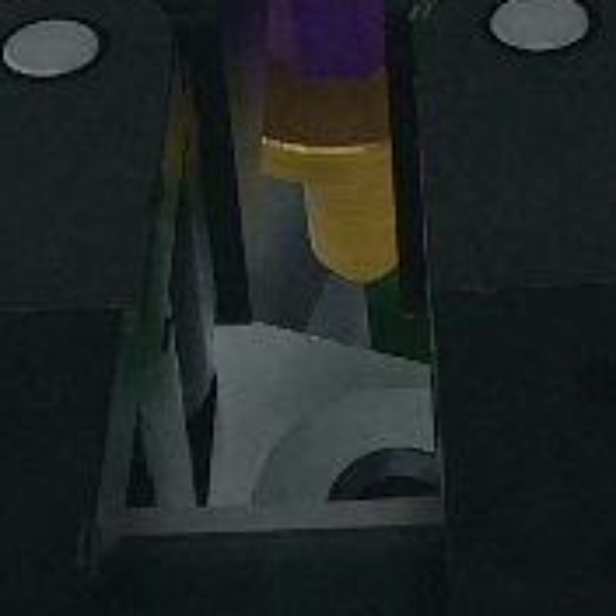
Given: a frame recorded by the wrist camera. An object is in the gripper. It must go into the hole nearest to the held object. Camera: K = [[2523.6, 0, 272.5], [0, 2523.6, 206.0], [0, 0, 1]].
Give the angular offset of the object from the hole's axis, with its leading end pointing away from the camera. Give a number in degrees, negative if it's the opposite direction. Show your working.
If it were straight, the object would be seen about 38° from end-on
It's seen about 37° from end-on
Its top leans 38 - 37 = 1° nearer to the camera, so its leading end points further from the camera
=> 1

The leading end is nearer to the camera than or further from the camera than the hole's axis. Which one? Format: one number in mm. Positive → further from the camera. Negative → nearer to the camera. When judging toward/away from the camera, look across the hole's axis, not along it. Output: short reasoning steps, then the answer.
Leading end at (364, 258), hole at (398, 507)
Gap along the axis ≈ 30.3 mm
Pushed straight in, it lands at (388, 468)
Its miss has a component of 39.5 px further from the camera
Scale that way ≈ 9.7 px/mm
Offset = 39.5 / 9.7 = 4.1 mm
=> 4.1

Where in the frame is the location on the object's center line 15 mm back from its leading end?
(351, 136)

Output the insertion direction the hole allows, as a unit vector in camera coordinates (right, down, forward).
[0.10, 0.63, 0.77]

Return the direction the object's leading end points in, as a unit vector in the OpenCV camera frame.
[0.09, 0.61, 0.78]

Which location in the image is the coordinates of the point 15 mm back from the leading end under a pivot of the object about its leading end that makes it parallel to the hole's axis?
(349, 134)

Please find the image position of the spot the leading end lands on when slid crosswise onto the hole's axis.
(374, 298)
